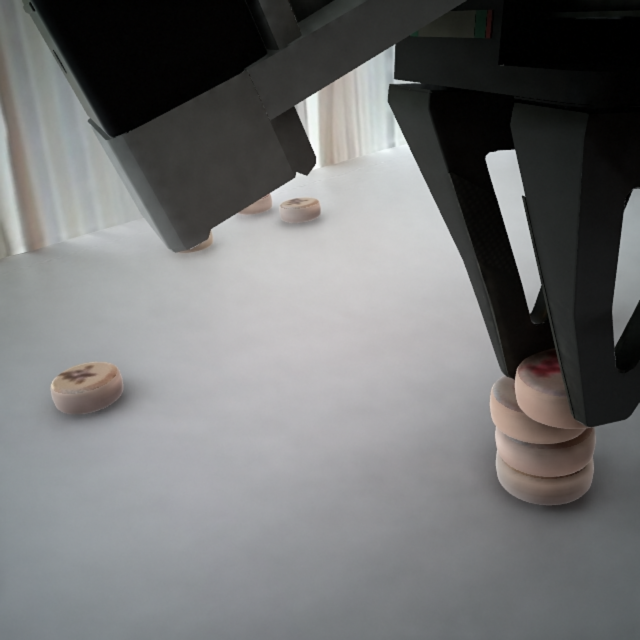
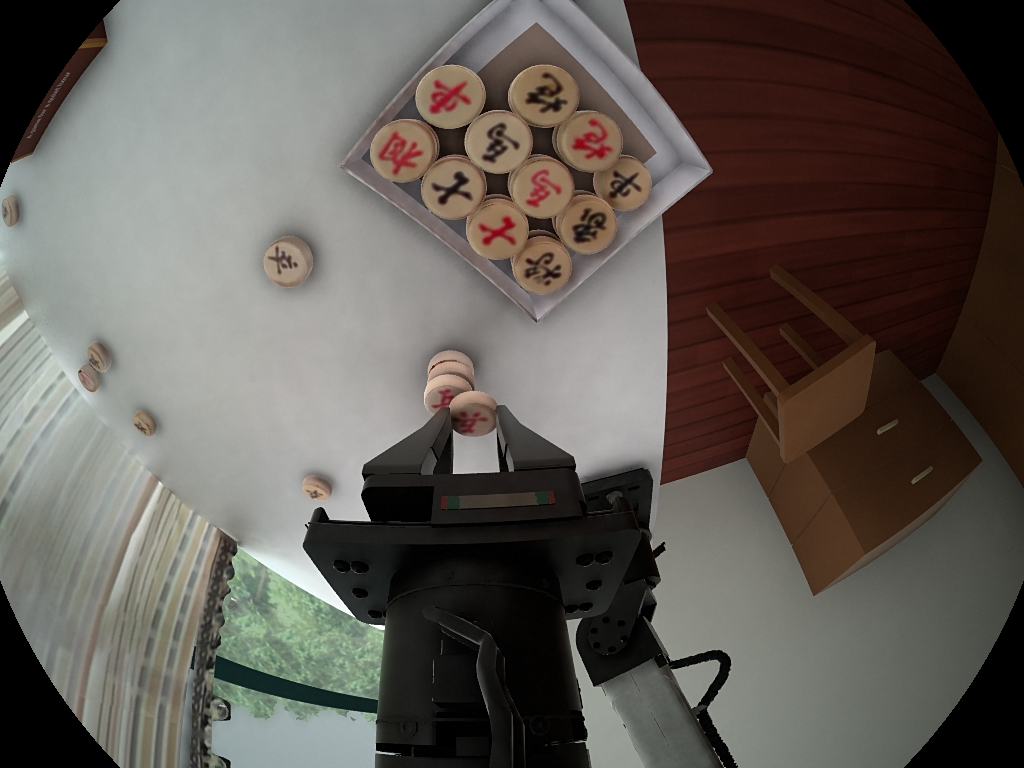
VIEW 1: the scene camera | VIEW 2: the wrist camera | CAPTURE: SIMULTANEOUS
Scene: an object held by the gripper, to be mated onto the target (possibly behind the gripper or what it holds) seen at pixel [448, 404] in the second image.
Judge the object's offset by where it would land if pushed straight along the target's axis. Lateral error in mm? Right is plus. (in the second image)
13 mm
